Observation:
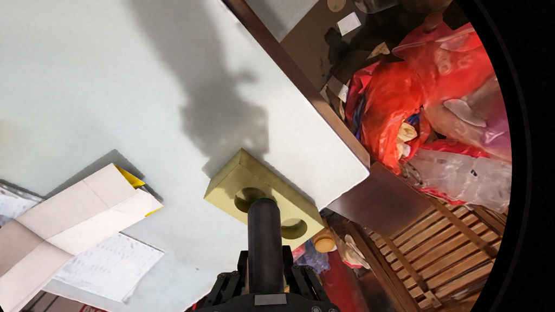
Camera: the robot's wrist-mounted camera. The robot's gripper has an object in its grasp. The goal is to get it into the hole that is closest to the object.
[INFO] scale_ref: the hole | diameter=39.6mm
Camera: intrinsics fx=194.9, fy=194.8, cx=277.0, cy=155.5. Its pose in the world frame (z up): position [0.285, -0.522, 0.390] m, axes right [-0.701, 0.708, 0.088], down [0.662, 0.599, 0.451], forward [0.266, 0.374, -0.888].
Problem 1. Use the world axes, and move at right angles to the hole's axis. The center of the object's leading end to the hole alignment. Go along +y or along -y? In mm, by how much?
19.8 mm -y
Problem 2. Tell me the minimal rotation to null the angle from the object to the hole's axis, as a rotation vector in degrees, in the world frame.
[-1, 1, 0]
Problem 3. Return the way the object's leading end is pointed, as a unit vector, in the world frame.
[0.01, 0.01, -1.00]
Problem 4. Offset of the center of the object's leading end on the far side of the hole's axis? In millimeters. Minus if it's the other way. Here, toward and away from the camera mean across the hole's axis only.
12.1
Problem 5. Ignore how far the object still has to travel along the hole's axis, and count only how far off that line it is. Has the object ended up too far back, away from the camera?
Yes
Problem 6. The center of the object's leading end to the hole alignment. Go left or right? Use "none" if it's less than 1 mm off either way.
left
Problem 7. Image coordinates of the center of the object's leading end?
(263,209)
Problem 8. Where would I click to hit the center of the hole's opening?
(250,200)
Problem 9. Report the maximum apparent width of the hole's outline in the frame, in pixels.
33
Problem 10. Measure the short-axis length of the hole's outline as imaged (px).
26
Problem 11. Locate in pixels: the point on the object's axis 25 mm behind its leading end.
(264,224)
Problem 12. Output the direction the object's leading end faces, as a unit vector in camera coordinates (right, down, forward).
[-0.09, -0.43, 0.90]
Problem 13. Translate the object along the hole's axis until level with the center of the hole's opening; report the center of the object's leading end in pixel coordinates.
(263,208)
